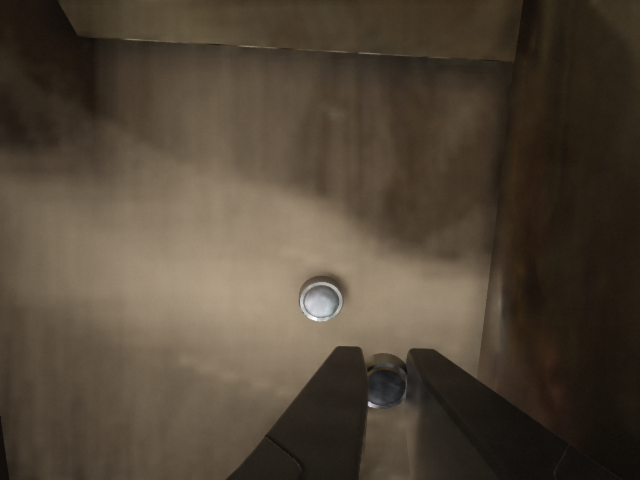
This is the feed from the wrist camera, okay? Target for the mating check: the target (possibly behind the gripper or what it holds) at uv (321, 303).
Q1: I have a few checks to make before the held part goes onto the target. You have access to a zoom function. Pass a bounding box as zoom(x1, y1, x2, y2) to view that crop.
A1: zoom(260, 180, 480, 400)
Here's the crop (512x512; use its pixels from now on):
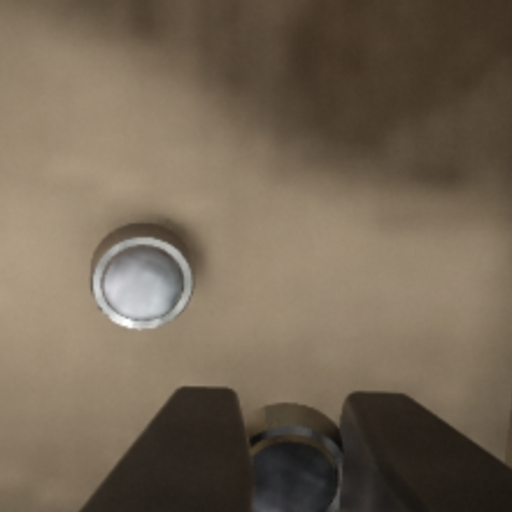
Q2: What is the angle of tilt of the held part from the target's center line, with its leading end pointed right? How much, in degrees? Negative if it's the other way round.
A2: 0
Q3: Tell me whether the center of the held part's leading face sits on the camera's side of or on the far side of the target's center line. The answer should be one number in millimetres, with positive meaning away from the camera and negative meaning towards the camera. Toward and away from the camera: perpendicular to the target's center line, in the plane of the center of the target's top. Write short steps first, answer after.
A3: Leading end at (283, 456), target at (142, 286)
Gap along the axis ≈ 24.6 mm
Pushed straight on, it lands at (253, 305)
Its miss has a component of 31.7 px away from the camera
Scale that way ≈ 11.01 px/mm
Offset = 31.7 / 11.01 = 2.9 mm
So: 2.9
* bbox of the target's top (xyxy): [91, 238, 193, 333]
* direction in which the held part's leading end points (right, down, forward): [-0.01, -0.33, 0.94]
